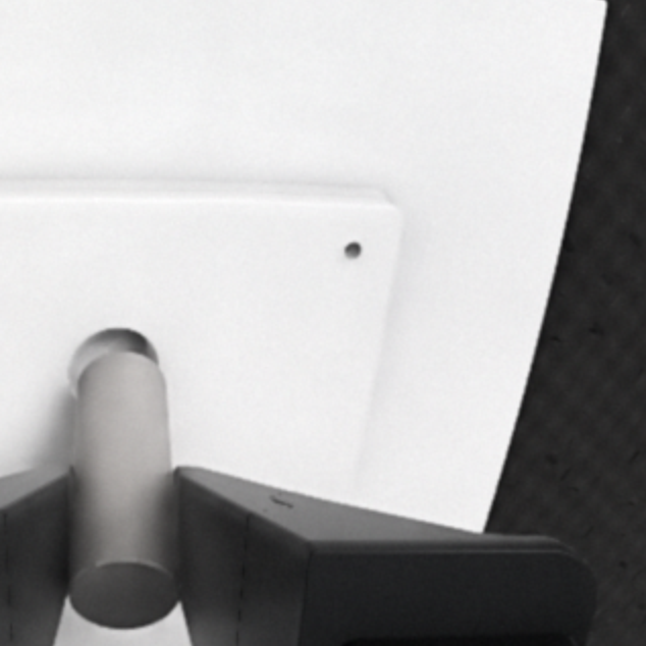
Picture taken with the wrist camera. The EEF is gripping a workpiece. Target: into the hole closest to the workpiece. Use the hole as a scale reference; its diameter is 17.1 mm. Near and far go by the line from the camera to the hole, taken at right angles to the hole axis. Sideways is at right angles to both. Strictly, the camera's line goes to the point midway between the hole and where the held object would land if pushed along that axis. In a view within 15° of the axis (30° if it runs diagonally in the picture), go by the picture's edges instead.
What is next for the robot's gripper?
Tilt the workpiece's back end 17° right and 4° closer to the camera, pivoting on its leading end. Move the workpiece 1 mm closer to the camera. Then guide it straight in.
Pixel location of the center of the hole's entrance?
(113, 371)
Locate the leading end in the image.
(121, 386)
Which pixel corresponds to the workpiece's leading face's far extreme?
(140, 418)
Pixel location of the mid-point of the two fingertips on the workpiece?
(133, 487)
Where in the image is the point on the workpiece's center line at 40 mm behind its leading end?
(123, 550)
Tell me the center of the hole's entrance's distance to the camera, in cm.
17.8 cm
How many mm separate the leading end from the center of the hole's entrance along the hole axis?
5 mm
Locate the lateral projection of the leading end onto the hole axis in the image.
(120, 384)
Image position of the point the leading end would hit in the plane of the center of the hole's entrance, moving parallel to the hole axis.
(114, 374)
